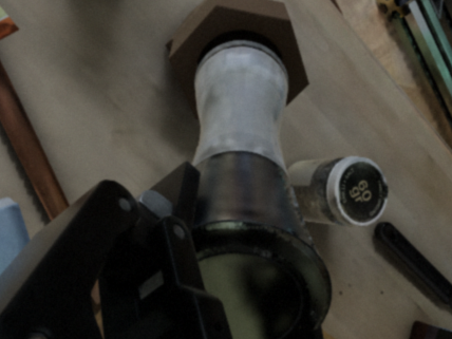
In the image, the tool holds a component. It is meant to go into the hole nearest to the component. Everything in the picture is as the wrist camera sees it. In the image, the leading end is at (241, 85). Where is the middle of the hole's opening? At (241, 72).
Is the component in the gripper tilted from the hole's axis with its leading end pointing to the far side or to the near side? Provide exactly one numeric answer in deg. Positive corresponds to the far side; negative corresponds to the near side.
3.5
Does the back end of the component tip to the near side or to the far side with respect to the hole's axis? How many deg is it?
Near side, 3.5°
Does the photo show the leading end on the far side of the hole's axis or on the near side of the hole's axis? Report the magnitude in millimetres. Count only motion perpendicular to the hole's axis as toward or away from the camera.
Near side, 2.7 mm
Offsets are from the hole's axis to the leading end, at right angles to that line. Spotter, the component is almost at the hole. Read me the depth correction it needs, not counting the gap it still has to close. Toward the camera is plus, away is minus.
-2.7 mm
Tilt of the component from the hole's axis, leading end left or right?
Right
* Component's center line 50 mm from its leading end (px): (240, 117)
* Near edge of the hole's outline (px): (237, 29)
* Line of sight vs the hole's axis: 24.2°
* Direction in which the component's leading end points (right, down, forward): [-0.06, -0.44, 0.90]
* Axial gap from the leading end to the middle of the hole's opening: 27.8 mm
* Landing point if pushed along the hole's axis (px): (240, 68)
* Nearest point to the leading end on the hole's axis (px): (242, 88)
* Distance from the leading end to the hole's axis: 2.7 mm
